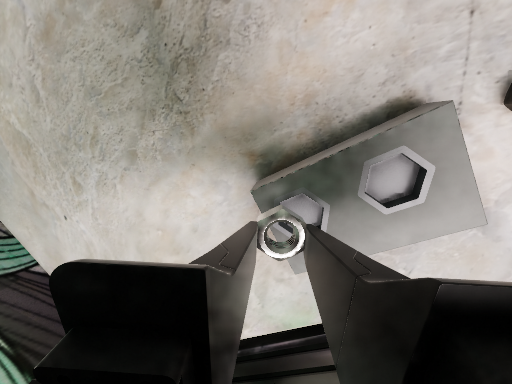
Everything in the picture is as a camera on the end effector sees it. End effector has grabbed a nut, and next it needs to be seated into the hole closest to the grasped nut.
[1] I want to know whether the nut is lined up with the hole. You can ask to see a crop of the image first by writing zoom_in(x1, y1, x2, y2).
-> zoom_in(210, 150, 350, 290)
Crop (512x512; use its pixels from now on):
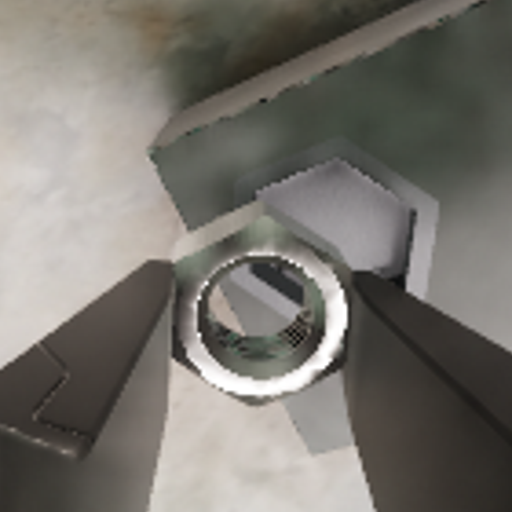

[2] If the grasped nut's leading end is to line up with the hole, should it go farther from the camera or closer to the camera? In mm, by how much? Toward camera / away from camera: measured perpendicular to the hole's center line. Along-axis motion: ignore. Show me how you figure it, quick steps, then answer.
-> Leading end at (254, 286), hole at (329, 242)
Gap along the axis ≈ 23.5 mm
Pushed straight in, it lands at (269, 220)
Its miss has a component of 13.1 px closer to the camera
Scale that way ≈ 5.12 px/mm
Offset = 13.1 / 5.12 = 2.6 mm
Final answer: 2.6 mm farther

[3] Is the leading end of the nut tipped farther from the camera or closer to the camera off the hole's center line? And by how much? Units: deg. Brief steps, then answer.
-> If it were straight, the nut would be seen about 30° from end-on
It's seen about 19° from end-on
Its tail end leans 30 - 19 = 11° closer to the camera, so its leading end points farther from the camera
Final answer: 11° farther

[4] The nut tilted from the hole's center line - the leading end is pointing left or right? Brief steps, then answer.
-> Leading end at (254, 286)
10 mm back along its center line: (259, 310)
If it were straight, that would be at (246, 322)
The difference has a component of 12.1 px right
At about 7.43 px/mm, that's 12.1 / 7.43 = 1.6 mm
Its tail end leans asin(1.6 / 10) = 9° that way, so its leading end points left
Final answer: left

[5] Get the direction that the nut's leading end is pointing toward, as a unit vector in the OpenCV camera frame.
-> [0.04, -0.16, 0.99]

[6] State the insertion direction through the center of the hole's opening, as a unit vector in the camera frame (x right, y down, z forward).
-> [0.22, -0.34, 0.92]

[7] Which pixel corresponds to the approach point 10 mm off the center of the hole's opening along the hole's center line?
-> (328, 269)

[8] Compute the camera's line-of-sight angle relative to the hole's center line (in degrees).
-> 26

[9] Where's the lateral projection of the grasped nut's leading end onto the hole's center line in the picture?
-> (326, 313)
